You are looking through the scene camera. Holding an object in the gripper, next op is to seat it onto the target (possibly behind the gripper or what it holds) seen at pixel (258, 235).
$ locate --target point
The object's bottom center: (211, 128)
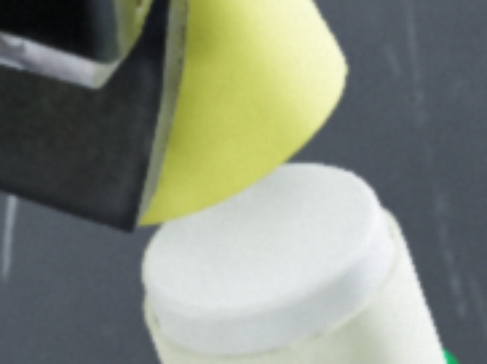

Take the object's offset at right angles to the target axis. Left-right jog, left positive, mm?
-0.7 mm
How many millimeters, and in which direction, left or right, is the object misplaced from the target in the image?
0.7 mm, left
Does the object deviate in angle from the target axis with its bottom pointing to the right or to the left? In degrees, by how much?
Right, 9°
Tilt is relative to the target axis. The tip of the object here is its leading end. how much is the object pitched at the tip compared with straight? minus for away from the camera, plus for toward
+4°
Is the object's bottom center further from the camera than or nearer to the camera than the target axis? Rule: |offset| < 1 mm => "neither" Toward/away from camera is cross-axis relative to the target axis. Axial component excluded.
Further
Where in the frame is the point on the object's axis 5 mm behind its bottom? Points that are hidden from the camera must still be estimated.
(188, 90)
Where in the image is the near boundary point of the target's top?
(282, 301)
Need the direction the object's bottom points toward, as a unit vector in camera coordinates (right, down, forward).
[0.44, 0.76, 0.48]
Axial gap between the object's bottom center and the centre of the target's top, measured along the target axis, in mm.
7.0 mm
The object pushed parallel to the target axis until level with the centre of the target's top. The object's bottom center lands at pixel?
(232, 184)
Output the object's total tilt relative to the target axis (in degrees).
10°
